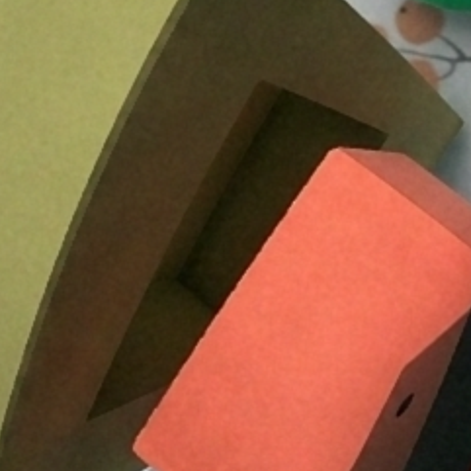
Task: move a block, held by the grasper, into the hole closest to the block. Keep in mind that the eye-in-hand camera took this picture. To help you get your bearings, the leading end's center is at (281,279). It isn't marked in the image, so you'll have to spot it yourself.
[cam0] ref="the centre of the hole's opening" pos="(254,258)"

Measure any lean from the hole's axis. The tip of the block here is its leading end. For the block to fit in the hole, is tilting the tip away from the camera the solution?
Yes

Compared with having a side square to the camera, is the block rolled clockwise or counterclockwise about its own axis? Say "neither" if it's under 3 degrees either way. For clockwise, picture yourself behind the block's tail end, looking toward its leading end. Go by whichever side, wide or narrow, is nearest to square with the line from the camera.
Counterclockwise

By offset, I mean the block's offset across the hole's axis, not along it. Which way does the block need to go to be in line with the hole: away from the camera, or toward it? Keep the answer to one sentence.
It needs to go toward the camera.
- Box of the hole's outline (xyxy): [84, 78, 389, 423]
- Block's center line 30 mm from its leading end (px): (388,366)
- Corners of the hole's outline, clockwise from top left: (259,78), (389,134), (253,345), (84,423)
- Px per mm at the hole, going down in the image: 4.6
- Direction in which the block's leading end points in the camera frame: [-0.77, -0.63, 0.10]
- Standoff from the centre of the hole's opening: 6.5 mm
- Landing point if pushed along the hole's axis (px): (260,262)
